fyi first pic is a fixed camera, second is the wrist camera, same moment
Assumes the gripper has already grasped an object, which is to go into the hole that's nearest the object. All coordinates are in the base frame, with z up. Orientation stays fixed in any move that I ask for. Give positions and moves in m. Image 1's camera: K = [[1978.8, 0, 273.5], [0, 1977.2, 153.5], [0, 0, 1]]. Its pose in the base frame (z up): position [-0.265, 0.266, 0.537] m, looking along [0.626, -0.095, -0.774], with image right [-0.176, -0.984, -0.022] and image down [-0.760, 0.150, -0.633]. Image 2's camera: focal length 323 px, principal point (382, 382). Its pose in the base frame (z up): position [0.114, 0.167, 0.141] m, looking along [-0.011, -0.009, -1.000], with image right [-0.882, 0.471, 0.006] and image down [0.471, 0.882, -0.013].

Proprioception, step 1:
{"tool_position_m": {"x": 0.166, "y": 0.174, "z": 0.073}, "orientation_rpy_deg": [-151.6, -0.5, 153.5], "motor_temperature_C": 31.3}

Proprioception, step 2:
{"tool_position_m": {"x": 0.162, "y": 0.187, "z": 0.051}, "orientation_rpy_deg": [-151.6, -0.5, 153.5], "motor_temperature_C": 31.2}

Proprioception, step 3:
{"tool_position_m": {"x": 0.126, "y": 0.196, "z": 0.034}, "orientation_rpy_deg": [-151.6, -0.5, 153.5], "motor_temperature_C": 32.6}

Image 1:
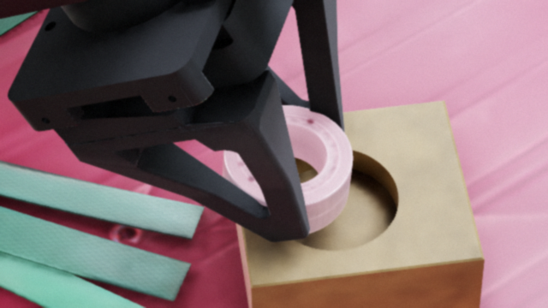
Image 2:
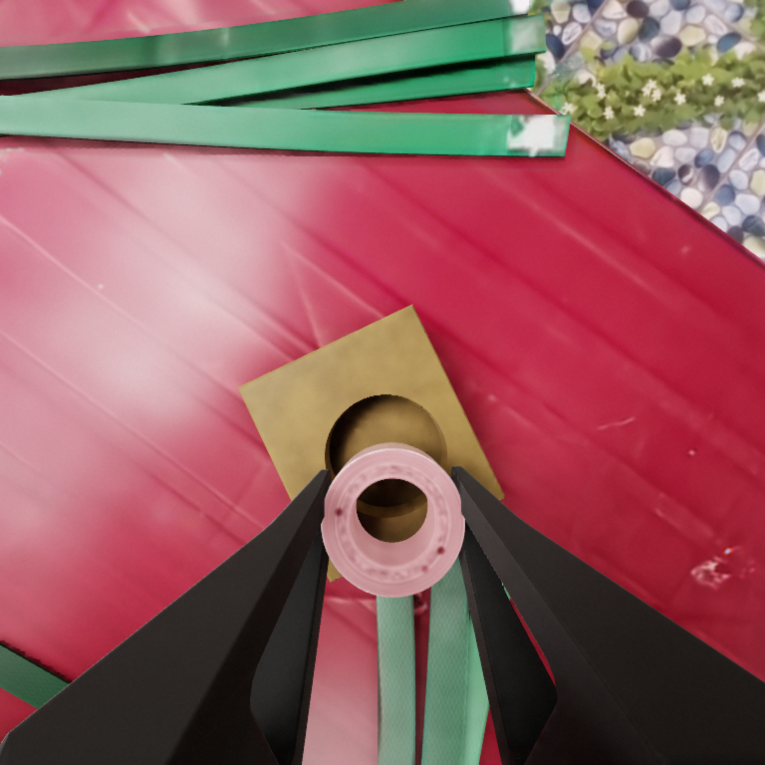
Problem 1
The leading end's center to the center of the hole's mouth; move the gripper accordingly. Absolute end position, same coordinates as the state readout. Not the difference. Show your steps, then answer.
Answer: Now at {"x": 0.126, "y": 0.196, "z": 0.034}
Move by {"x": -0.006, "y": -0.015, "z": -0.003}
x: 0.126 - 0.006 = 0.120
y: 0.196 - 0.015 = 0.181
z: 0.034 - 0.003 = 0.031
Final answer: {"x": 0.120, "y": 0.181, "z": 0.031}

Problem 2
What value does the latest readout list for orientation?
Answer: [-151.6, -0.5, 153.5]

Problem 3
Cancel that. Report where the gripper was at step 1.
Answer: {"x": 0.166, "y": 0.174, "z": 0.073}
